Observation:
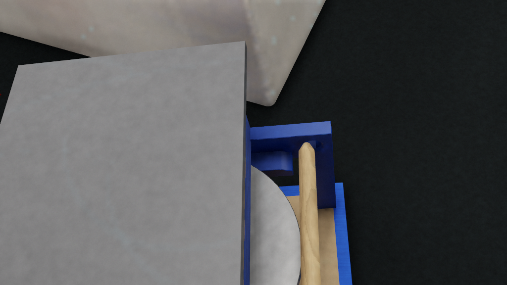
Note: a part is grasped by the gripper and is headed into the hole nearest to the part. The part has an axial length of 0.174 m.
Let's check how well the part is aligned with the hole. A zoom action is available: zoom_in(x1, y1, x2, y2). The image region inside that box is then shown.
zoom_in(240, 110, 350, 220)
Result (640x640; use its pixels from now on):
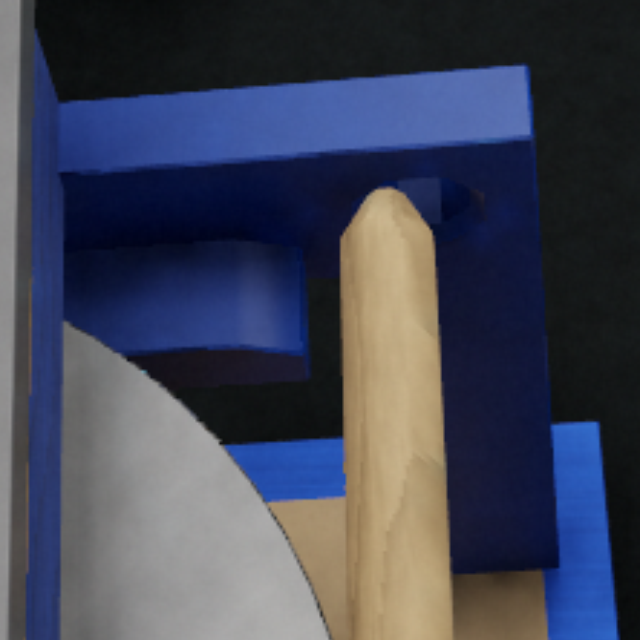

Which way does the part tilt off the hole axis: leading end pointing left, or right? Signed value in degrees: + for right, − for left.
1

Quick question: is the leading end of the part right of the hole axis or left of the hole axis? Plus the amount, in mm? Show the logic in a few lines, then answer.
Leading end at (386, 199), hole at (418, 210)
Gap along the axis ≈ 2.6 mm
Pushed straight in, it lands at (384, 174)
Its miss has a component of 31.9 px left
Scale that way ≈ 11.2 px/mm
Offset = 31.9 / 11.2 = 2.8 mm
Answer: left, 2.8 mm

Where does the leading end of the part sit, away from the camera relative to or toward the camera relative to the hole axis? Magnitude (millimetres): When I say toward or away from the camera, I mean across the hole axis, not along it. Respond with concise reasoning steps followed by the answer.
Leading end at (386, 199), hole at (418, 210)
Gap along the axis ≈ 2.6 mm
Pushed straight in, it lands at (384, 174)
Its miss has a component of 38.5 px toward the camera
Scale that way ≈ 5.46 px/mm
Offset = 38.5 / 5.46 = 7.1 mm
Answer: toward, 7.1 mm

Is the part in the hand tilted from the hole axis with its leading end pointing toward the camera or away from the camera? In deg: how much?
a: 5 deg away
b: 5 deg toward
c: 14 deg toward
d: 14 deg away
d
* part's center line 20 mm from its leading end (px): (392, 370)
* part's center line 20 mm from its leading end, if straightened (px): (397, 403)
